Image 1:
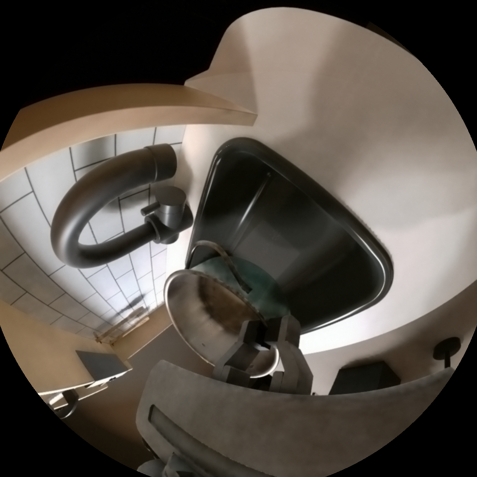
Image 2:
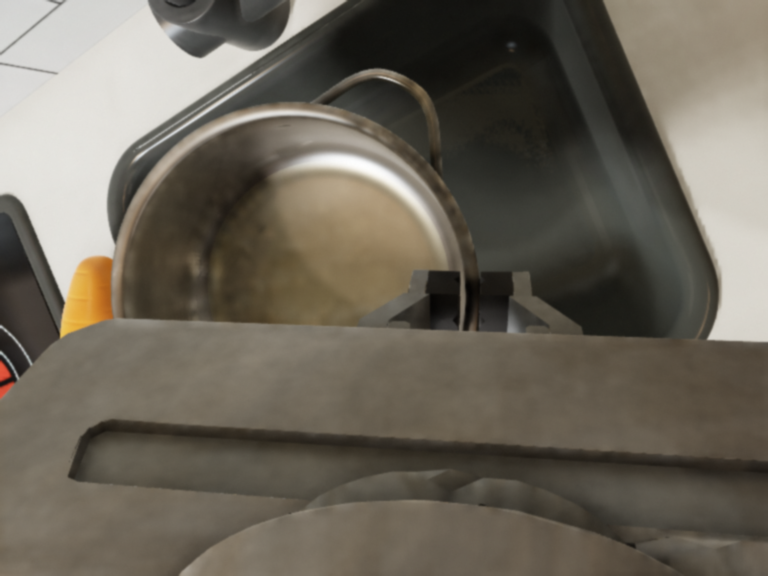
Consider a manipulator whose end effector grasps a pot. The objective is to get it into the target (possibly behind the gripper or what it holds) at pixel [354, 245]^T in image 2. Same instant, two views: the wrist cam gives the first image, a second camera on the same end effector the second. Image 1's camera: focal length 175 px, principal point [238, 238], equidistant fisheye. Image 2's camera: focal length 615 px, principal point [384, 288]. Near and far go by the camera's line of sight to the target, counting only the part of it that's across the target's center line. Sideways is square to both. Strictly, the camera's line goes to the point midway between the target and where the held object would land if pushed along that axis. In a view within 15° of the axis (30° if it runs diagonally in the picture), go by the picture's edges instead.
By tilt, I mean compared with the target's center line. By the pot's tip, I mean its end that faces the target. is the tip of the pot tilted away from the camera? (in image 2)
yes
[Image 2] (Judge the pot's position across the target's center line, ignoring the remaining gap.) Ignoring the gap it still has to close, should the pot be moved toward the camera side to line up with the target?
Yes
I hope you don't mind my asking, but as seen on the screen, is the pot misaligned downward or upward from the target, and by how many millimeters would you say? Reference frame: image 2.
Downward, 12 mm
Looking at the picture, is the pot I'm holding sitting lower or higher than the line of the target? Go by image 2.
lower
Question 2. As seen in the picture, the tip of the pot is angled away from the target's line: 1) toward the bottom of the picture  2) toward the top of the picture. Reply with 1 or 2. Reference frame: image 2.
1
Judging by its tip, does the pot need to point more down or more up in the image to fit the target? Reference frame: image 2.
up
